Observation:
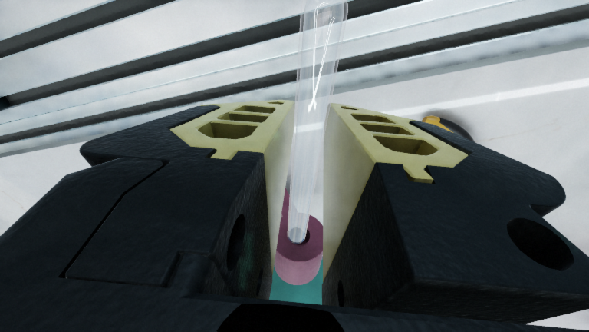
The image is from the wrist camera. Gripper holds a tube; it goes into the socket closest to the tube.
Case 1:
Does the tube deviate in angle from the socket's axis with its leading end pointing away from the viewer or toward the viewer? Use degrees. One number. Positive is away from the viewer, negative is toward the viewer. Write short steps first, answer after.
If it were straight, the tube would be seen about 30° from end-on
It's seen about 25° from end-on
Its rear end leans 30 - 25 = 5° toward the viewer, so its leading end points away from the viewer
=> 5
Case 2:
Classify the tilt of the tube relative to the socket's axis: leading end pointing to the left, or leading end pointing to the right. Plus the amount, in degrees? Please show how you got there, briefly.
Leading end at [296, 234]
50 mm back along its center line: [301, 196]
If it were straight, that would be at [299, 190]
The difference has a component of 1.9 px to the right
At about 1.7 px/mm, that's 1.9 / 1.7 = 1.1 mm
Its rear end leans asin(1.1 / 50) = 1° that way, so its leading end points to the left
=> 1 degree left
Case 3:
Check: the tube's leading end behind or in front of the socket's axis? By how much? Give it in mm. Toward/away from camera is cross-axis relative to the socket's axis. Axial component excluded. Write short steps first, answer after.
Leading end at [296, 234], socket at [299, 234]
Gap along the axis ≈ 2.0 mm
Pushed straight in, it lands at [296, 236]
Its miss has a component of 1.8 px toward the viewer
Scale that way ≈ 1.2 px/mm
Offset = 1.8 / 1.2 = 1.5 mm
=> 1.5 mm in front
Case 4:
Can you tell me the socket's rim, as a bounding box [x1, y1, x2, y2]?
[288, 225, 310, 244]
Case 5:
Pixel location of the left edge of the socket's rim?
[288, 233]
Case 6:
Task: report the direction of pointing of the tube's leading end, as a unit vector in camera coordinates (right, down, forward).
[-0.05, 0.67, 0.74]
